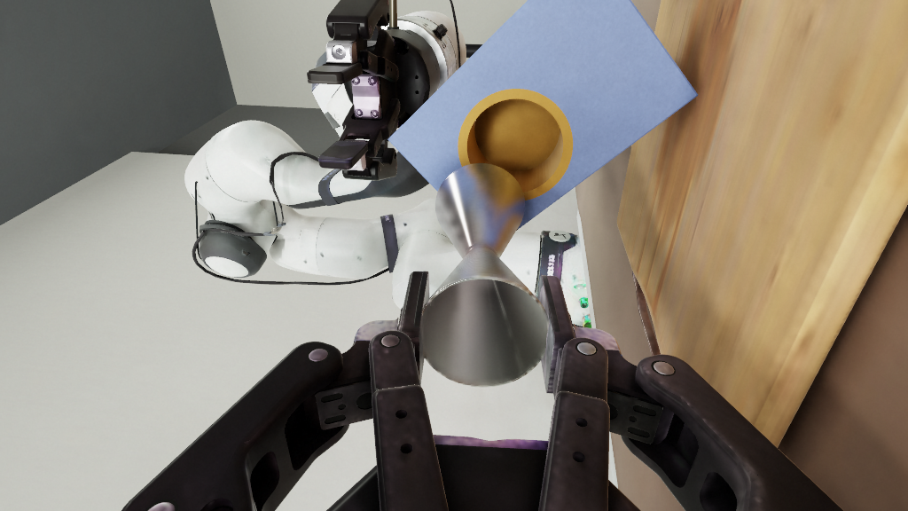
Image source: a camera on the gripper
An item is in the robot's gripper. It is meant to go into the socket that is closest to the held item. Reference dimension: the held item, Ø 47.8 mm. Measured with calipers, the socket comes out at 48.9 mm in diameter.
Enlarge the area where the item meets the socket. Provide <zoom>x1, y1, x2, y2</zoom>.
<zoom>320, 0, 750, 430</zoom>
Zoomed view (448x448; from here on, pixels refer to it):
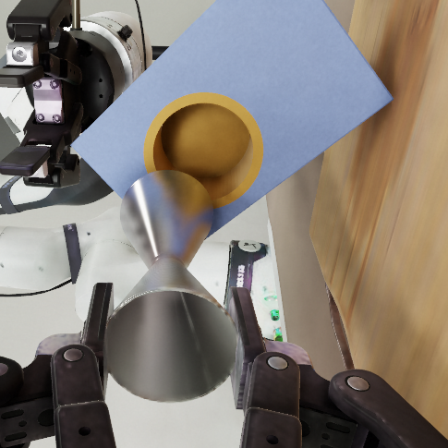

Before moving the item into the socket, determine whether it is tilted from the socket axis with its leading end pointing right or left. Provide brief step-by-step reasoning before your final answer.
Leading end at (166, 215)
50 mm back along its center line: (167, 256)
If it were straight, that would be at (154, 260)
The difference has a component of 11.7 px right
At about 2.36 px/mm, that's 11.7 / 2.36 = 5.0 mm
Its tail end leans asin(5.0 / 50) = 6° that way, so its leading end points left
Answer: Left

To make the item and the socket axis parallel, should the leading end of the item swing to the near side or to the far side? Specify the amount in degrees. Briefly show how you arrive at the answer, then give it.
Leading end at (166, 215)
50 mm back along its center line: (167, 256)
If it were straight, that would be at (154, 260)
The difference has a component of 6.3 px to the near side
At about 2.08 px/mm, that's 6.3 / 2.08 = 3.0 mm
Its tail end leans asin(3.0 / 50) = 3° that way, so its leading end points to the far side
Answer: Near side, 3 degrees

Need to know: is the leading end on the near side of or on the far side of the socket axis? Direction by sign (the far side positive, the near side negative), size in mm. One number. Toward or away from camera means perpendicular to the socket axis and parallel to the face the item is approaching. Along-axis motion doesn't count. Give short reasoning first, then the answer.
Leading end at (166, 215), socket at (202, 154)
Gap along the axis ≈ 7.5 mm
Pushed straight in, it lands at (167, 209)
Its miss has a component of 60.9 px to the far side
Scale that way ≈ 1.88 px/mm
Offset = 60.9 / 1.88 = 32.4 mm
Answer: 32.4
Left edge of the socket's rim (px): (153, 145)
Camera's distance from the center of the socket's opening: 25.3 cm
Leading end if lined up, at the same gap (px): (201, 158)
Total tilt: 7 degrees
